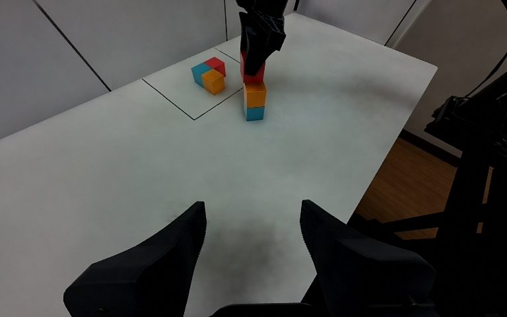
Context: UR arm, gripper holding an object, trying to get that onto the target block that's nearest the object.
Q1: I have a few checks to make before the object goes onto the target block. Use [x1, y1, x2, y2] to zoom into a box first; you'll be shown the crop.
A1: [210, 40, 310, 140]
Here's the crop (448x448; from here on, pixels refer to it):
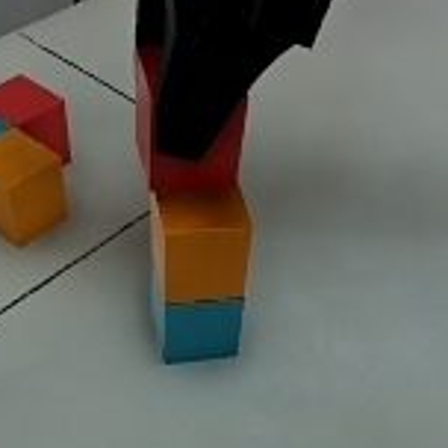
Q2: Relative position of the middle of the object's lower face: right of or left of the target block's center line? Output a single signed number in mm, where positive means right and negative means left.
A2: -8
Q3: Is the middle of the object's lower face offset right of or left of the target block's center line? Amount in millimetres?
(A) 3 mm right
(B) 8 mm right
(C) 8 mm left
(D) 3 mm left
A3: C
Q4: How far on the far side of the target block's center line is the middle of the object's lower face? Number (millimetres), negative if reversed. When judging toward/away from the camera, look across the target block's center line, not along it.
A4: 21
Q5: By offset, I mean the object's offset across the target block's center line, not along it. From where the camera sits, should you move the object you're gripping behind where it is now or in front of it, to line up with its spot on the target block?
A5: In front
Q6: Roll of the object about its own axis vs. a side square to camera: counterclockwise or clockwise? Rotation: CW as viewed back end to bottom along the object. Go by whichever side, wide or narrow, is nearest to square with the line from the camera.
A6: counterclockwise
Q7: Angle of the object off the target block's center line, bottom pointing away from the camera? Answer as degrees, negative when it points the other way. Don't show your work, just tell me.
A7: -2
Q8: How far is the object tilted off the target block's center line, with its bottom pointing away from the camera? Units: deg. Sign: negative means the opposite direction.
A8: -2
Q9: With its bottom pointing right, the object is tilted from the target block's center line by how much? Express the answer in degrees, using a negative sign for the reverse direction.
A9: -3
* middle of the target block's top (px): (200, 200)
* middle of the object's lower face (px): (184, 164)
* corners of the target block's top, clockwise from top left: (150, 176), (235, 170), (253, 226), (163, 233)
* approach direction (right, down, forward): [-0.04, 0.50, 0.87]
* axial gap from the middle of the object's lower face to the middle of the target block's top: 4 mm
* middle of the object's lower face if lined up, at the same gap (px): (201, 193)
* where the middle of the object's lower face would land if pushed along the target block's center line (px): (184, 171)
